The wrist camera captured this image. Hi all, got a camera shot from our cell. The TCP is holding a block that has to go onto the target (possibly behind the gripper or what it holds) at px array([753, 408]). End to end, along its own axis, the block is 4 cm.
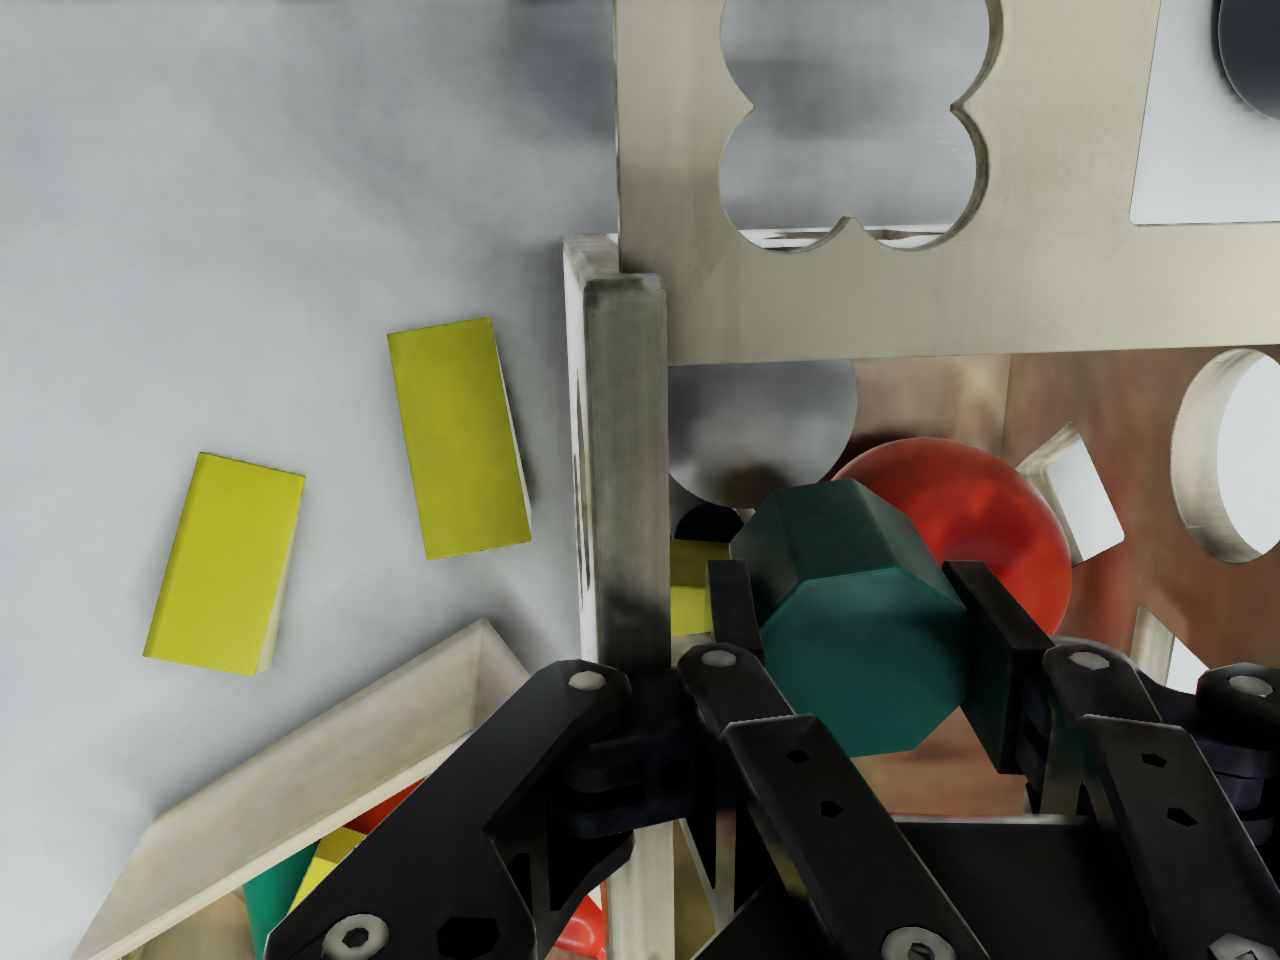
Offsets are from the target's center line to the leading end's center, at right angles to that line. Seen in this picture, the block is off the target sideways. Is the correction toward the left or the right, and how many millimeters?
Toward the left, 8.7 mm

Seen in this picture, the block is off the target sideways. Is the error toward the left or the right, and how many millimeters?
Toward the right, 8.7 mm

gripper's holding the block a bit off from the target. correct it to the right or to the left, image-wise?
to the left

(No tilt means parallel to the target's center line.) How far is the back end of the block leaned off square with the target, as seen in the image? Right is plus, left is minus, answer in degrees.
-7.8°

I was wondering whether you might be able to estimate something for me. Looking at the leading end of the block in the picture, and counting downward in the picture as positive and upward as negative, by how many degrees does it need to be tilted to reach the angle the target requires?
+3.3°

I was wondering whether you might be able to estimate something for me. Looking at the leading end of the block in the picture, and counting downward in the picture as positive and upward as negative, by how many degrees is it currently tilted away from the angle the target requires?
-3.3°

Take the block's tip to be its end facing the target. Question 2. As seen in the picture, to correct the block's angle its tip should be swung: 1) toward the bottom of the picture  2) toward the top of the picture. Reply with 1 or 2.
1

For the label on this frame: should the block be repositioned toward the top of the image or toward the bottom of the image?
Top

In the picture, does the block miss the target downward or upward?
It misses downward in the picture.

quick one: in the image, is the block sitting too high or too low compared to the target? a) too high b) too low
b
